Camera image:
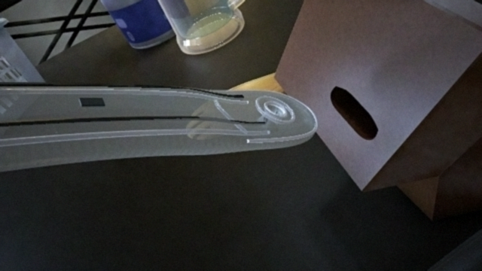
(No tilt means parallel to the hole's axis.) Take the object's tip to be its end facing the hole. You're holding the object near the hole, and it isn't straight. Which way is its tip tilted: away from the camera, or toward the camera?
away

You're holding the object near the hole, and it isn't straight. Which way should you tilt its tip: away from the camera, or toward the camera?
toward
